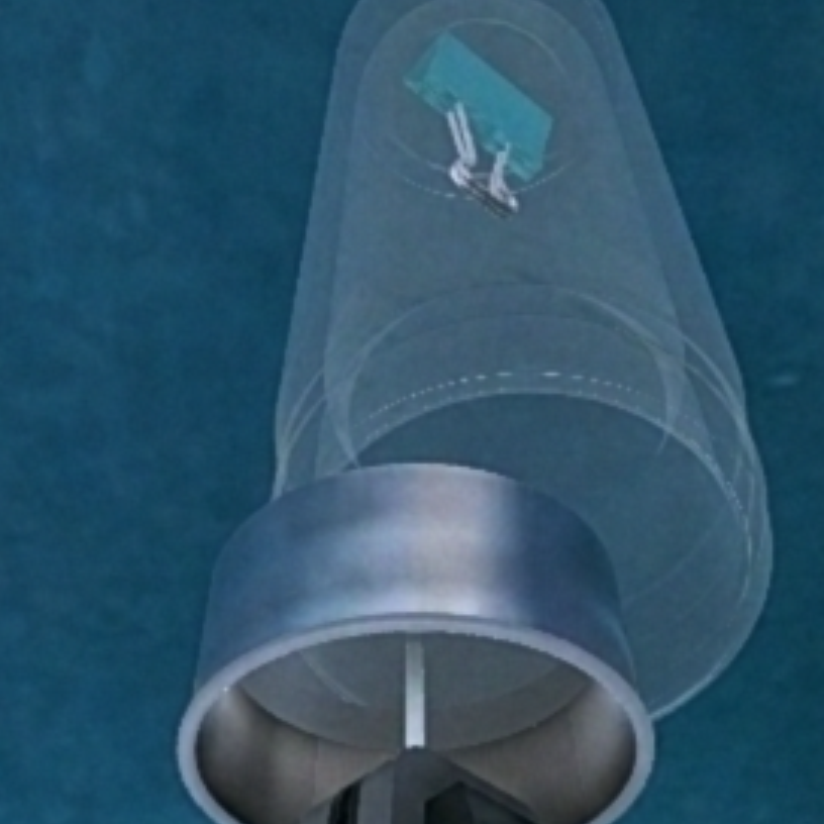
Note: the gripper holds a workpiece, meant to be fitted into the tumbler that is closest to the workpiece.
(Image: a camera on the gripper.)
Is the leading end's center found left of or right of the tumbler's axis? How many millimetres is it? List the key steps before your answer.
Leading end at [413, 603], tumbler at [520, 582]
Gap along the axis ≈ 8.2 mm
Pushed straight in, it lands at [414, 560]
Its miss has a component of 105.7 px left
Scale that way ≈ 8.16 px/mm
Offset = 105.7 / 8.16 = 13.0 mm
So: 13.0 mm left
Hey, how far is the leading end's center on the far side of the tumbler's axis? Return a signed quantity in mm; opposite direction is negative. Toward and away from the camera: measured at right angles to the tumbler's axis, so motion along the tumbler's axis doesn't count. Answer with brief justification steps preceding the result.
Leading end at [413, 603], tumbler at [520, 582]
Gap along the axis ≈ 8.2 mm
Pushed straight in, it lands at [414, 560]
Its miss has a component of 25.6 px closer to the camera
Scale that way ≈ 6.37 px/mm
Offset = 25.6 / 6.37 = 4.0 mm
So: -4.0
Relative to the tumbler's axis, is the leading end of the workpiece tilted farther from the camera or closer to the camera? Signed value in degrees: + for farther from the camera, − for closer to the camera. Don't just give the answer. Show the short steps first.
If it were straight, the workpiece would be seen about 40° from end-on
It's seen about 52° from end-on
Its back end leans 52 - 40 = 12° farther from the camera, so its leading end points closer to the camera
So: -12
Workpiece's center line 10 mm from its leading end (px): [414, 674]
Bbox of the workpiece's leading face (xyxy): [210, 463, 617, 718]
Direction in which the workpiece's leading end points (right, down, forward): [0.00, -0.70, 0.71]
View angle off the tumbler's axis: 40°
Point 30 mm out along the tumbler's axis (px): [536, 764]
